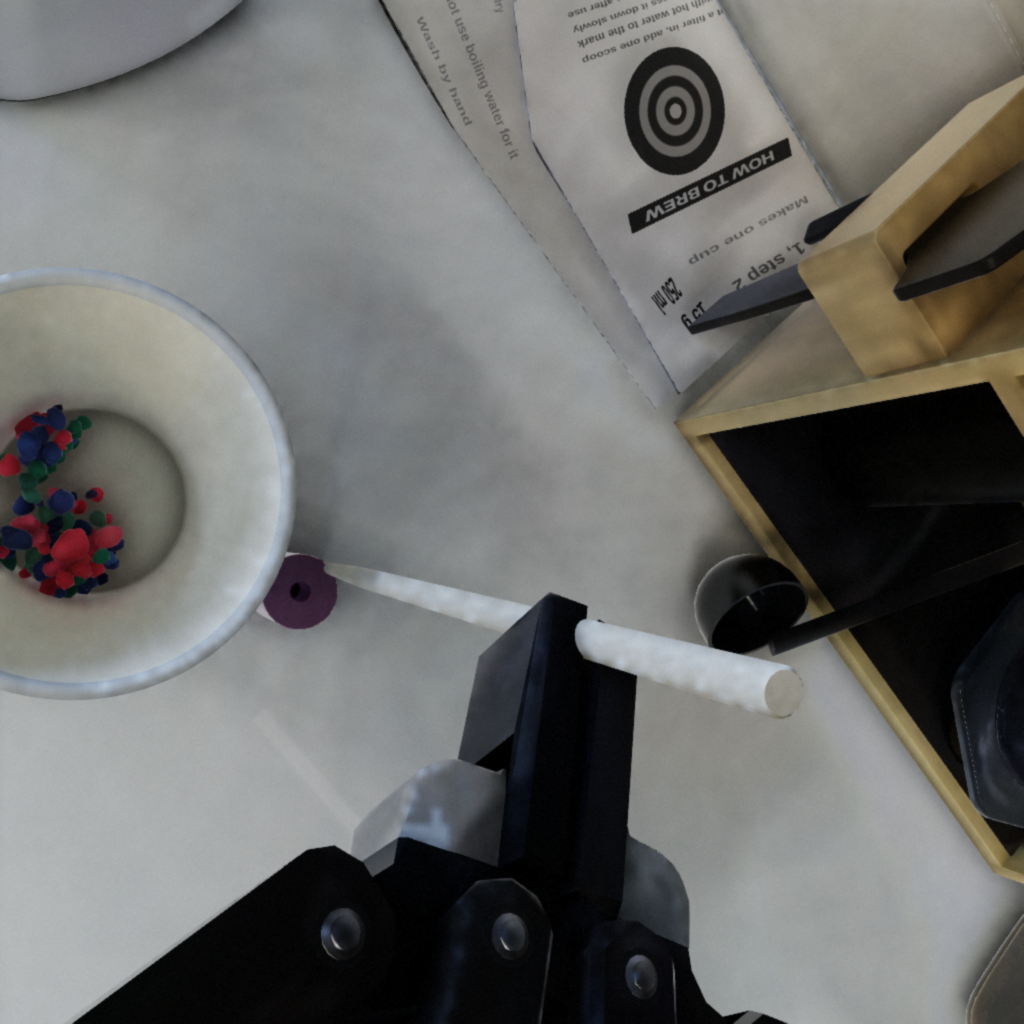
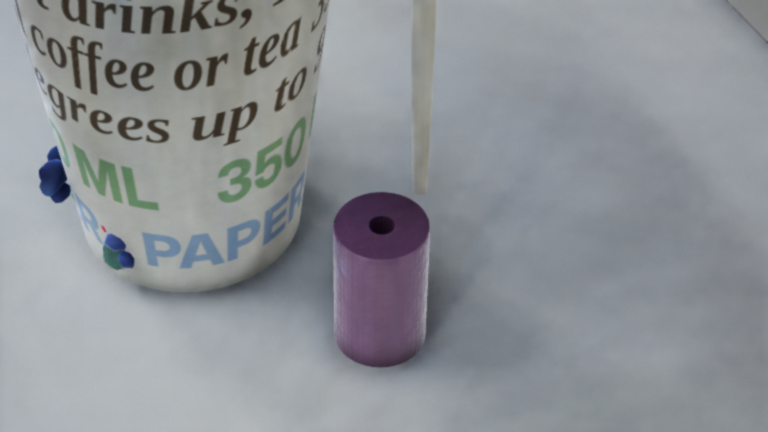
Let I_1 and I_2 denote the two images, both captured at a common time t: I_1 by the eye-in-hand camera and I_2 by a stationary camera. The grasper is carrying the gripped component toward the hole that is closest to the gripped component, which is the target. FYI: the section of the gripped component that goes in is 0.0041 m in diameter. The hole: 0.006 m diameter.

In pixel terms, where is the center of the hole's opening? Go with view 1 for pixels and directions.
(300, 591)
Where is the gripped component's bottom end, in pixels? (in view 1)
(328, 568)
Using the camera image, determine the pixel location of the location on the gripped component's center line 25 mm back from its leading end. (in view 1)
(347, 573)
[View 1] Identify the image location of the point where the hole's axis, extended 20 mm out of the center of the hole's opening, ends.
(313, 595)
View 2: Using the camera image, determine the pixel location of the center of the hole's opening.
(381, 225)
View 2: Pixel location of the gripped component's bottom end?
(419, 191)
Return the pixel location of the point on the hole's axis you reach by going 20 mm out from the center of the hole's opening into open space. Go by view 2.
(382, 162)
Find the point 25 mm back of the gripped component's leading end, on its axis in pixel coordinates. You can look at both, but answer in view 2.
(421, 112)
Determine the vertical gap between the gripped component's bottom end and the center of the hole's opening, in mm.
6.3
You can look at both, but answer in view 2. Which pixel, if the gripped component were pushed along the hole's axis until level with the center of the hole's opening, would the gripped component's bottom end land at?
(419, 210)
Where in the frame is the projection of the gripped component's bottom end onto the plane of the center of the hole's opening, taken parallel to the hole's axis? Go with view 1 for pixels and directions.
(324, 567)
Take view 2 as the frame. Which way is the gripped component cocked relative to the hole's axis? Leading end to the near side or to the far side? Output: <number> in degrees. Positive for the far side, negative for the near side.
1
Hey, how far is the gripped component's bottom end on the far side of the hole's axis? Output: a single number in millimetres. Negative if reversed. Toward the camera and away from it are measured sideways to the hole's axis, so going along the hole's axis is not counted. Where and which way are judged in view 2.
5.2
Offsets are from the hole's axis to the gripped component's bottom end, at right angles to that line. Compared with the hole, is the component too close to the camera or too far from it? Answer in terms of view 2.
Too far
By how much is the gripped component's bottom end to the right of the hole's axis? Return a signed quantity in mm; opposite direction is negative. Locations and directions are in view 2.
8.6
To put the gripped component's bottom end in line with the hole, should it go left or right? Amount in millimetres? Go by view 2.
8.6 mm left
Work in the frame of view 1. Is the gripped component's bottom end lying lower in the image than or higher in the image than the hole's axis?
Higher
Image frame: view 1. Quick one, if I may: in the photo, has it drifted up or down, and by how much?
Up, 7.1 mm
